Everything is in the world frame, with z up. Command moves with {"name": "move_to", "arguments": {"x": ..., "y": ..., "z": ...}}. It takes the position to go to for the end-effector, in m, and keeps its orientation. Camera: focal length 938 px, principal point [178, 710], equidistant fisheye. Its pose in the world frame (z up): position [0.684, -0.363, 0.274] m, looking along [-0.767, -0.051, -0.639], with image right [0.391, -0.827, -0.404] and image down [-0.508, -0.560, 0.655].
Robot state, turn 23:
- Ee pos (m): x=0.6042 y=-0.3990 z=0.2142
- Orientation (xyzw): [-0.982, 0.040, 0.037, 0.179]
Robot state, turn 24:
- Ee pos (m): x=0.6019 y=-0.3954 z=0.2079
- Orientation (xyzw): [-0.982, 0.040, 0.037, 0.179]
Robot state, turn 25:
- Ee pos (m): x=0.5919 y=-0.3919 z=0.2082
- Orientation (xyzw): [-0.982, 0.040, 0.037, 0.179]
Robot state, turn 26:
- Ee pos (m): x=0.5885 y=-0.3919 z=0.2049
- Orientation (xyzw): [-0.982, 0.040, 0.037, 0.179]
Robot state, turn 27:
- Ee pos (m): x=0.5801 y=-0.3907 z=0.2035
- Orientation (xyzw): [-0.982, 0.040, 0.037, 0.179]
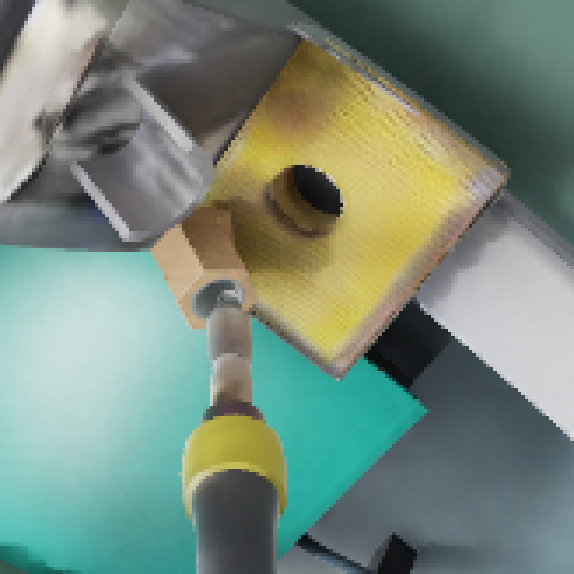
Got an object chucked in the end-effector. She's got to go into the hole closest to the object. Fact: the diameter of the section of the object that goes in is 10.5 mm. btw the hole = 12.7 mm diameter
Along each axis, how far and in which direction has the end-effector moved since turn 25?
x=-0.0118 y=0.0012 z=-0.0047
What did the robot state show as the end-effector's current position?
x=0.5801 y=-0.3907 z=0.2035
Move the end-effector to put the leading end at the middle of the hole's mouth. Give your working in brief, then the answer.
Now at x=0.5801 y=-0.3907 z=0.2035
Move by x=-0.0032 y=0.0015 z=-0.0002
x: 0.5801 - 0.0032 = 0.5769
y: -0.3907 + 0.0015 = -0.3892
z: 0.2035 - 0.0002 = 0.2033
Answer: {"name": "move_to", "arguments": {"x": 0.5769, "y": -0.3892, "z": 0.2033}}
